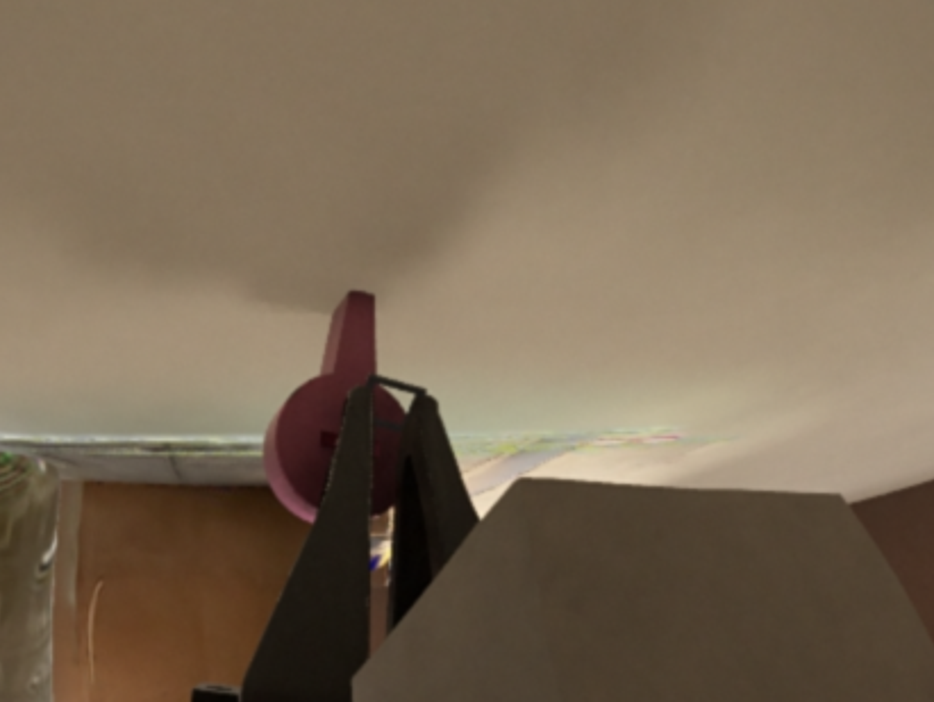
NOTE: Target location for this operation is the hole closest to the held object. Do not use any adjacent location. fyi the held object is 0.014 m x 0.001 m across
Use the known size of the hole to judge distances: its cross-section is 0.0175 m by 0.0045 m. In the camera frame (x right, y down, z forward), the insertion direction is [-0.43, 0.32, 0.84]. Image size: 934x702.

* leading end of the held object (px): (380, 425)
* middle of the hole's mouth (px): (350, 443)
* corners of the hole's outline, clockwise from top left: (321, 430), (380, 441), (379, 456), (319, 446)
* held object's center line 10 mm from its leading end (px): (389, 404)
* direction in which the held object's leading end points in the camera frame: [-0.23, 0.57, 0.79]
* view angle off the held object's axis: 35 degrees
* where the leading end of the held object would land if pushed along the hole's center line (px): (364, 436)
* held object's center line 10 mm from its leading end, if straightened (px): (397, 414)

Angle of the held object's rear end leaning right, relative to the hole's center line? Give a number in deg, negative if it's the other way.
-11

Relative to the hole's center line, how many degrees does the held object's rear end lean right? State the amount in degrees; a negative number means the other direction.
-11

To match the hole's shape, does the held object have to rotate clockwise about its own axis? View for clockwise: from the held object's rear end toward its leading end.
no

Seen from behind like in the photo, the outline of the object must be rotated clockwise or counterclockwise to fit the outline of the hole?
counterclockwise

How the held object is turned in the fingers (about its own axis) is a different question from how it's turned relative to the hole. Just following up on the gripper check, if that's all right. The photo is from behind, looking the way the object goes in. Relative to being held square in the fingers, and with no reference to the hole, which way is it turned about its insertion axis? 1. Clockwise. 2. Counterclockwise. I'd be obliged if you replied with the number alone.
1

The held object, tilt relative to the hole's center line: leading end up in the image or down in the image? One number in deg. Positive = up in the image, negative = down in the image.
-15

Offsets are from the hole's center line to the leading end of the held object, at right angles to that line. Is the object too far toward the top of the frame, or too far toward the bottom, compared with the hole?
Too far toward the top

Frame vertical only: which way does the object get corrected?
Toward the bottom
